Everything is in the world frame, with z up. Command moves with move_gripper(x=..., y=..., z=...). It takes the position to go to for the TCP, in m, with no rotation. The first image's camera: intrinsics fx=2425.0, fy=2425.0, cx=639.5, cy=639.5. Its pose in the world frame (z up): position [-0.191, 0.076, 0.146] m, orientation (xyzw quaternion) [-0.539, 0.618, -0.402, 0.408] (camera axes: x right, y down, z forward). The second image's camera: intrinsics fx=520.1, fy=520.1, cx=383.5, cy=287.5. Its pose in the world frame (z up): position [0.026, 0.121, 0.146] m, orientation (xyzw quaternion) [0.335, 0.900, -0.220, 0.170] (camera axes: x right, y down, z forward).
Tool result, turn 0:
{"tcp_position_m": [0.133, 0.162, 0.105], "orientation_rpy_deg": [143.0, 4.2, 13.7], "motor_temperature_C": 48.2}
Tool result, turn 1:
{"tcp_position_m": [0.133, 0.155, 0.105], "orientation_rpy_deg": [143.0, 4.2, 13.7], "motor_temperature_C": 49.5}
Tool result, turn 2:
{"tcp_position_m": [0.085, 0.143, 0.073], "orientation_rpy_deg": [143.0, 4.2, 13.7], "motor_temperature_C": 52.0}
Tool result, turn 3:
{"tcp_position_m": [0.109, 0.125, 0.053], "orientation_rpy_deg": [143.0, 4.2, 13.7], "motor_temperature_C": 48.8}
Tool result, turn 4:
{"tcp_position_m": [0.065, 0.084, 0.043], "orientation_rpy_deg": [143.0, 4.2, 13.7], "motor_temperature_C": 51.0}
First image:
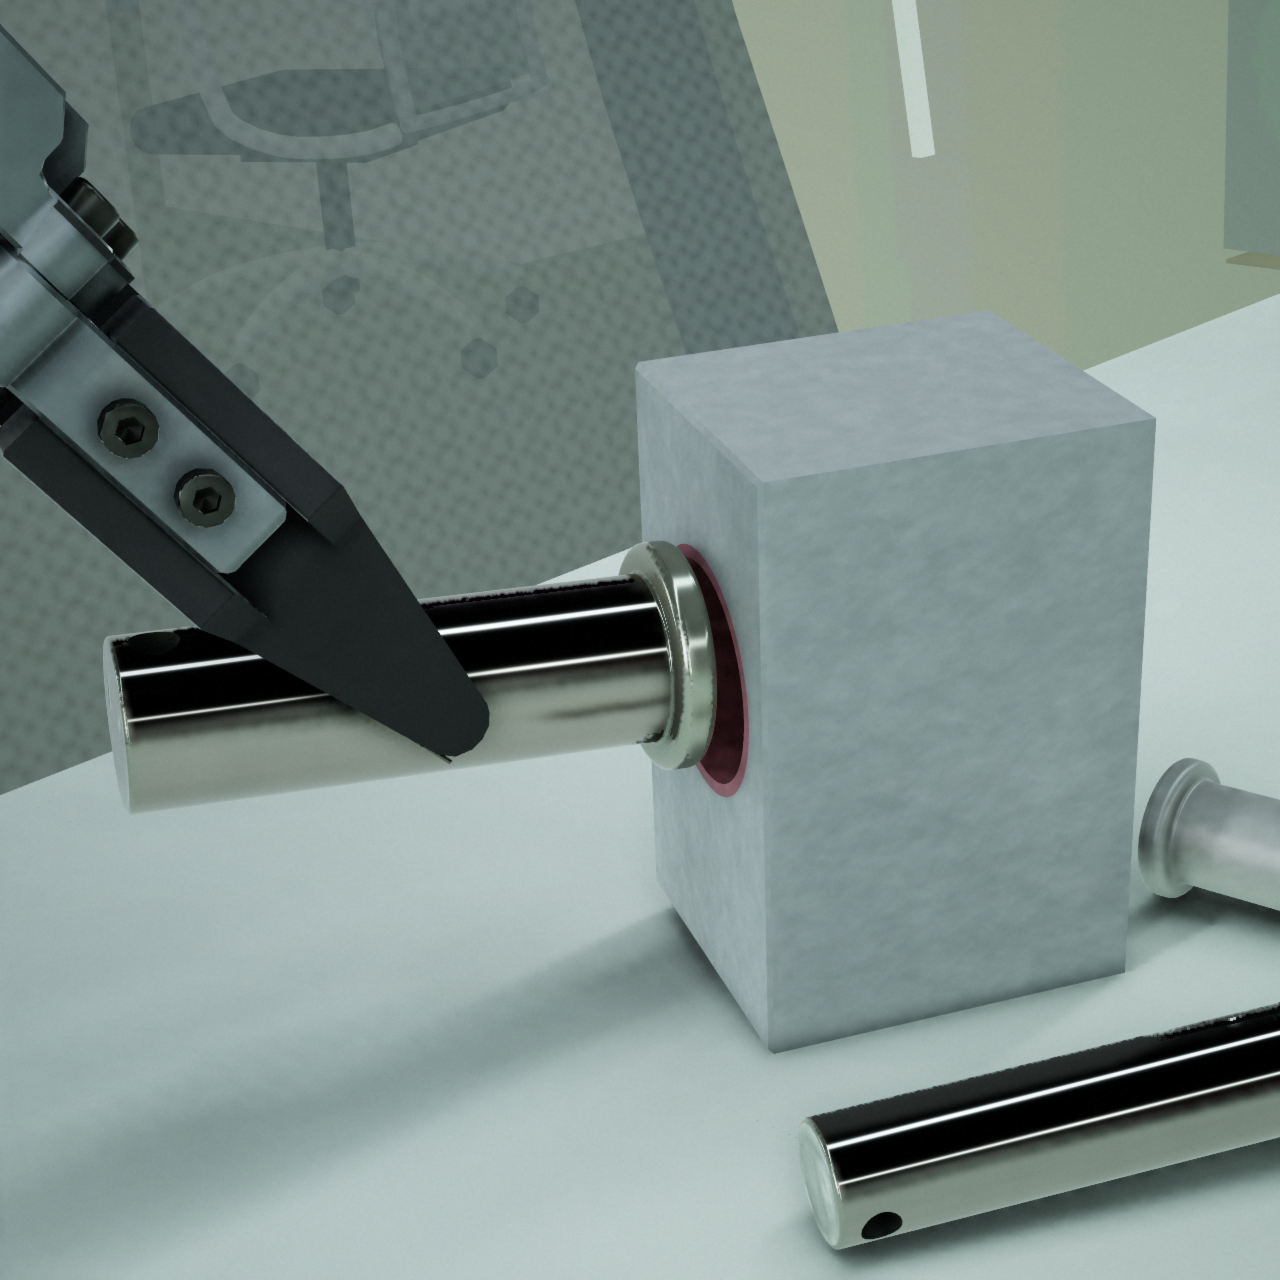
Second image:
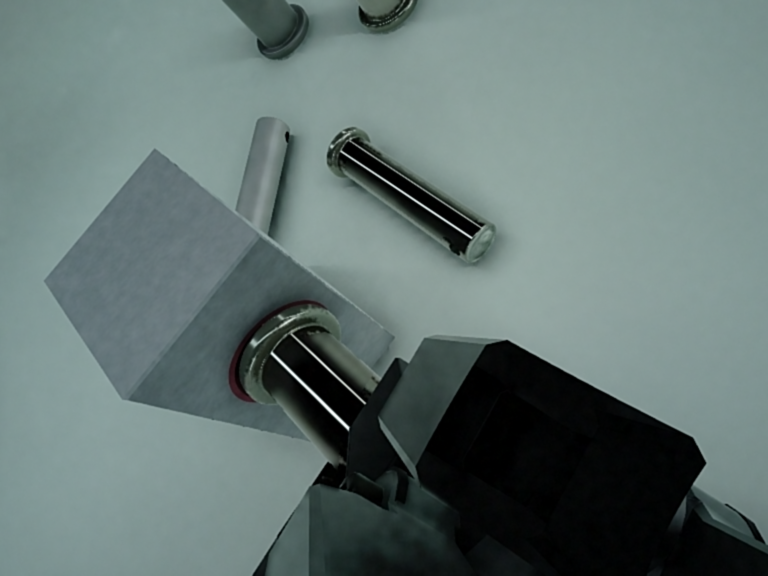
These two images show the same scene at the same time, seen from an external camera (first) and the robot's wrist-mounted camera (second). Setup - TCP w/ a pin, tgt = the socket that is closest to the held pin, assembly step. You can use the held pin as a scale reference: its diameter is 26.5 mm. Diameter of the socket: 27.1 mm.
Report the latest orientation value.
[143.0, 4.2, 13.7]
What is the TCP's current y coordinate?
0.084 m
